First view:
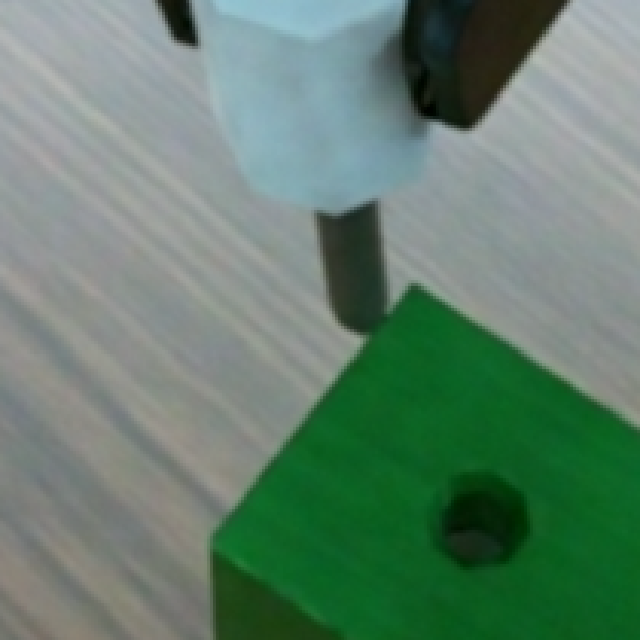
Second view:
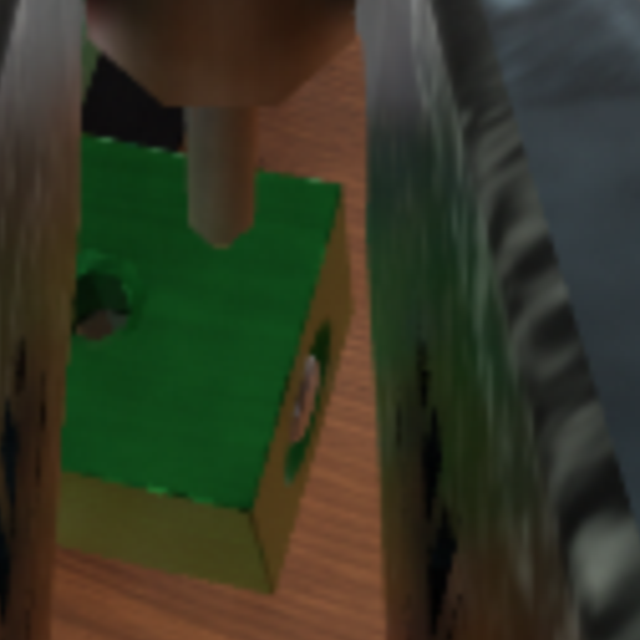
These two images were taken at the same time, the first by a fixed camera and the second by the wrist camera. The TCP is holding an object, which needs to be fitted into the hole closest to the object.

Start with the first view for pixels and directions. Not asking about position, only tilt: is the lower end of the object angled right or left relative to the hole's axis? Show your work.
Lower end at (363, 327)
30 mm back along its center line: (334, 129)
If it were straight, that would be at (373, 134)
The difference has a component of 39.5 px left
At about 15.31 px/mm, that's 39.5 / 15.31 = 2.6 mm
Its rear end leans asin(2.6 / 30) = 5° that way, so its lower end points right
So: right

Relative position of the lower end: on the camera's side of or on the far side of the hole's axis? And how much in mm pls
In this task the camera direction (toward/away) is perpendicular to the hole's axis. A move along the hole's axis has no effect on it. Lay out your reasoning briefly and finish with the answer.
The first view: lower end at (363, 327), hole at (477, 519)
The second view: lower end at (221, 237), hole at (91, 299)
Let g be the gap along the axis, d the offset away from the first view's camera, and s the offset to the right in the first view
s ≈ -10.0 mm
In the first view it looks 12.7 mm out along the axis: 0.37 g + 0.93 d + 0.05 s = 12.7
In the second view it looks 1.1 mm out along the axis: 0.39 g - 0.92 d + 0.09 s = 1.1
Solving: g = 19.9 mm, d = 6.3 mm
So: far side, 6.3 mm
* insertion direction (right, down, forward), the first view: [0.00, 0.38, 0.93]
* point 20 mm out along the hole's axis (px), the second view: (52, 193)
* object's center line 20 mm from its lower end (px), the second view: (221, 100)
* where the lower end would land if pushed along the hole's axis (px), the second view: (243, 338)
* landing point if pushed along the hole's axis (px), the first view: (358, 432)

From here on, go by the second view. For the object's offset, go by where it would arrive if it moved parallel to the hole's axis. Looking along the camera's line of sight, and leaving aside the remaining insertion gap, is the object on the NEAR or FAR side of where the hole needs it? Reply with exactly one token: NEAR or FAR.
NEAR

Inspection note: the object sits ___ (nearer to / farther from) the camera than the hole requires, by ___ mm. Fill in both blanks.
Nearer to, 6.5 mm
